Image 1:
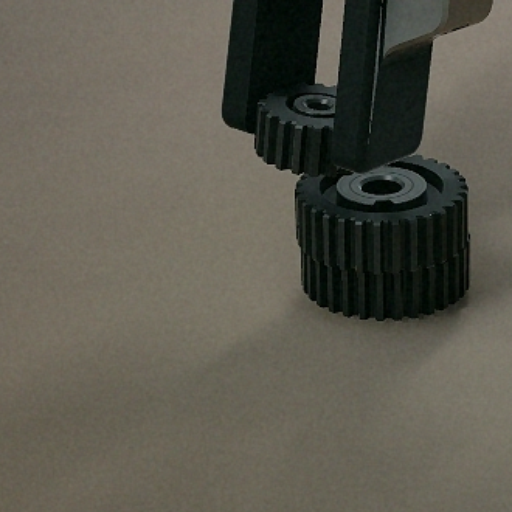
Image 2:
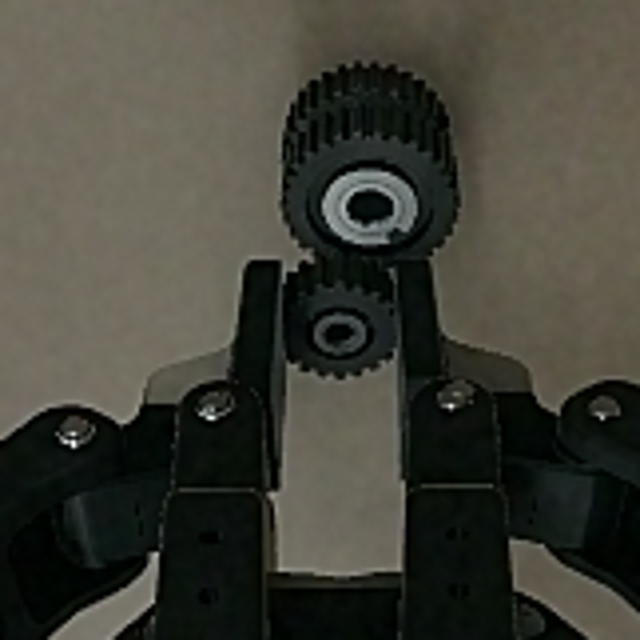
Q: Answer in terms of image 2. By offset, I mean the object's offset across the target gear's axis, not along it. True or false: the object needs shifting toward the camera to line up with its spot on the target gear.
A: True
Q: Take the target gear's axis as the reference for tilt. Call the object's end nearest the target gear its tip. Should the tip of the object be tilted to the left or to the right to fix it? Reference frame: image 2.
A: The tip should be tilted to the right.
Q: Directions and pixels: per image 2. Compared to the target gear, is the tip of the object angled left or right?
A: Left.
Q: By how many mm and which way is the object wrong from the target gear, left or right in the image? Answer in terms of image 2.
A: 5.0 mm left
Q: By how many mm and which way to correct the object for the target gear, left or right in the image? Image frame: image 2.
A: 5.0 mm right
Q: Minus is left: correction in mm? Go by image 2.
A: 5.0 mm
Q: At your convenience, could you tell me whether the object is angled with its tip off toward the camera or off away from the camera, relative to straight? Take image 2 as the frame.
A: Away
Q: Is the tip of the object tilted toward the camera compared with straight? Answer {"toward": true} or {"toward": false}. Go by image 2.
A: {"toward": false}
